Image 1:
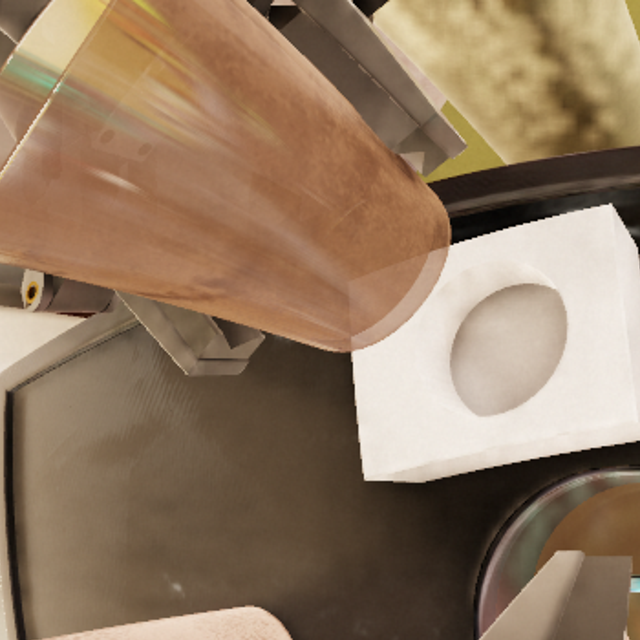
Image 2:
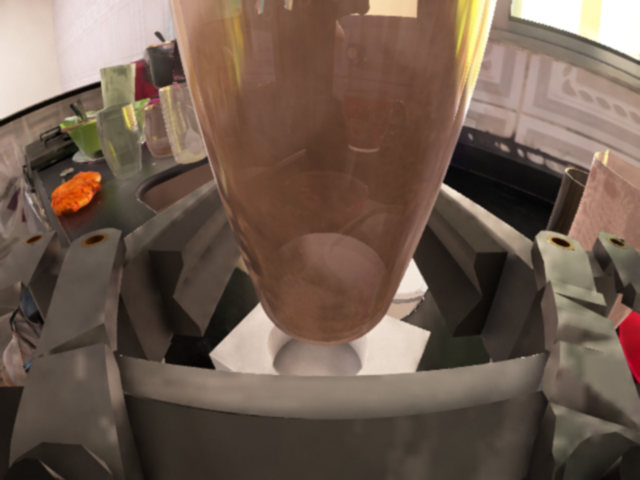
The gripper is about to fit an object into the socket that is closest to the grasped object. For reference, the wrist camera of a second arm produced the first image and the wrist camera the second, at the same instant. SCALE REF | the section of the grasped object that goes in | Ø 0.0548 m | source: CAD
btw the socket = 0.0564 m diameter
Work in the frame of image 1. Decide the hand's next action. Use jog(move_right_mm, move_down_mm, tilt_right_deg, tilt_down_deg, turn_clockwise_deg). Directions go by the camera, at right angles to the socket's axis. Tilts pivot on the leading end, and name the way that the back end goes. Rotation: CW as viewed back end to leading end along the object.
jog(9.7, 8.9, 5, 8, 0)
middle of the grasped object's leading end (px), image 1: (373, 268)
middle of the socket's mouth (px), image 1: (488, 336)
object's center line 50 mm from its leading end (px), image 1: (246, 190)
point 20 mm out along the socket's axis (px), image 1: (462, 322)
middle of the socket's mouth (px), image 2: (317, 343)
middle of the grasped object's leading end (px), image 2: (325, 288)
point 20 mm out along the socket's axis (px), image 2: (318, 322)
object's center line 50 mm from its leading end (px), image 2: (328, 181)
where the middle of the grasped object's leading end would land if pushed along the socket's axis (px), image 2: (322, 363)
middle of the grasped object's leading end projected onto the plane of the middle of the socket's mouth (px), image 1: (463, 316)
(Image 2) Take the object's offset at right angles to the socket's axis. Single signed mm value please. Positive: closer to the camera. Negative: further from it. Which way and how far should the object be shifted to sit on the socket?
-12.9
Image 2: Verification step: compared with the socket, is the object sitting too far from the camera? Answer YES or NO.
NO
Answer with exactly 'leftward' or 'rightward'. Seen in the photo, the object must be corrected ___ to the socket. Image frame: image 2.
leftward
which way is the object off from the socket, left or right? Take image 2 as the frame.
right
